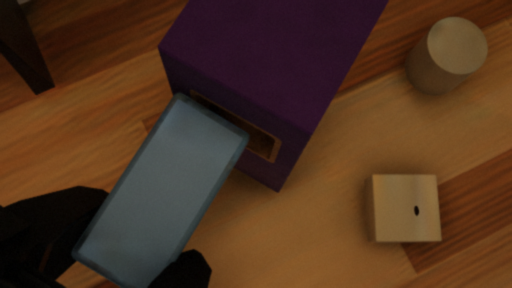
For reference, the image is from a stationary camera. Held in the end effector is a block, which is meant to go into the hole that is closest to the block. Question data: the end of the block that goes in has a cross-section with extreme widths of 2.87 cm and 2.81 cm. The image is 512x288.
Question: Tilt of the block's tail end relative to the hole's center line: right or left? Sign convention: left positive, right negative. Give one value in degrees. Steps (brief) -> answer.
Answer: Leading end at (213, 120)
50 mm back along its center line: (133, 248)
If it were straight, that would be at (132, 248)
The difference has a component of 0.0 px left
At about 3.11 px/mm, that's 0.0 / 3.11 = 0.0 mm
Its tail end leans asin(0.0 / 50) = 0° that way
Answer: 0

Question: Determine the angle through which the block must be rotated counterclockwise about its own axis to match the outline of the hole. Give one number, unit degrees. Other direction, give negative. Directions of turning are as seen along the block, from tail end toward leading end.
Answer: 6

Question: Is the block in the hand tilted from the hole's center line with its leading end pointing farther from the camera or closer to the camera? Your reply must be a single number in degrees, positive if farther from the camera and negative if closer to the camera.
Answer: -3
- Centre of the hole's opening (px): (234, 129)
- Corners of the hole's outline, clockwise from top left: (195, 93), (275, 139), (269, 160), (200, 120)
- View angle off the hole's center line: 76 deg
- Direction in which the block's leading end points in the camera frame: [0.51, -0.84, 0.18]
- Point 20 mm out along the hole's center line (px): (204, 178)
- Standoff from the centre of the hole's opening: 1.1 mm
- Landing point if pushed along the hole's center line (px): (215, 117)
